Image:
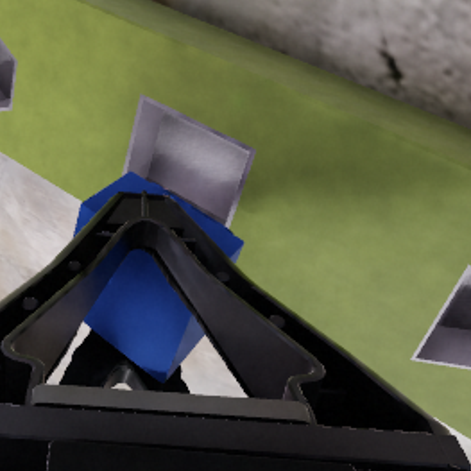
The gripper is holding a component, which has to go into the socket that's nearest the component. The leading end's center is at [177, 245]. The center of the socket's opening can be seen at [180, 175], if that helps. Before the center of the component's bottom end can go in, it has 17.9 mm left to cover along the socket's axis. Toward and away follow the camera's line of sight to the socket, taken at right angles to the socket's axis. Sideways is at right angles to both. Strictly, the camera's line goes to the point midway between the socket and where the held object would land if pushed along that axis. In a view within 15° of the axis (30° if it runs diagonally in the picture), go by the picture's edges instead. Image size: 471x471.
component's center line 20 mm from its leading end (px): [131, 286]
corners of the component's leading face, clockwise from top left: [147, 176], [240, 234], [207, 312], [123, 254]
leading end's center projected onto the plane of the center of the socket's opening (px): [210, 214]

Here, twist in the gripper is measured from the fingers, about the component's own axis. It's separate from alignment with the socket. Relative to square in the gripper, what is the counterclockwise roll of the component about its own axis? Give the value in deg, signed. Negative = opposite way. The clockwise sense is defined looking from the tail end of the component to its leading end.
-8

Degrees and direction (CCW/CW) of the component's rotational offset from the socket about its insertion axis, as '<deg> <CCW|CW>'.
3 CW

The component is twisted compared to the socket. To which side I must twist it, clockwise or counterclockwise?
Counterclockwise

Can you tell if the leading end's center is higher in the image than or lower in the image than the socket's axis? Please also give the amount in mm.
lower, 13.4 mm

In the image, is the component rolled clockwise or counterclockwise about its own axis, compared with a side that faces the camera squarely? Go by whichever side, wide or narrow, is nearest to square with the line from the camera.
counterclockwise
